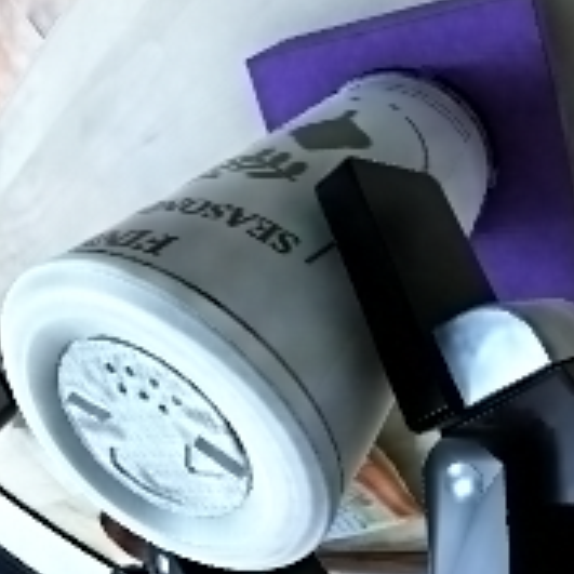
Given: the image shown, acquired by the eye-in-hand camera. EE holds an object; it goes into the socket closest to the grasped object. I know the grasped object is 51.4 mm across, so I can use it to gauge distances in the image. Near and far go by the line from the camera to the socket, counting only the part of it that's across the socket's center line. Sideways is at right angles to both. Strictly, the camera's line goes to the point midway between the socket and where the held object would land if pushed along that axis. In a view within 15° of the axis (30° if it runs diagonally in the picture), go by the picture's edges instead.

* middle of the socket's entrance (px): [402, 159]
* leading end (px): [396, 165]
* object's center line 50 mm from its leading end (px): [325, 247]
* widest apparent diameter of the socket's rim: 188 px
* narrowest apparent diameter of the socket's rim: 170 px
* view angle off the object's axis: 25 degrees
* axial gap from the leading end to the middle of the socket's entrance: 6 mm
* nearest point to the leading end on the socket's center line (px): [396, 168]
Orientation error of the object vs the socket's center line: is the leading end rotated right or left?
right
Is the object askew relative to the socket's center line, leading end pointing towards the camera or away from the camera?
away
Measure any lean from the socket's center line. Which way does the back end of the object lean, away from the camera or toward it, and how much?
Toward the camera, 2 degrees.
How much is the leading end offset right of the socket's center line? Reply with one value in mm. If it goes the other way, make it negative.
0
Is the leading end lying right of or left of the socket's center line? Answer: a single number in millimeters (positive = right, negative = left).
0
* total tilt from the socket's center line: 4 degrees
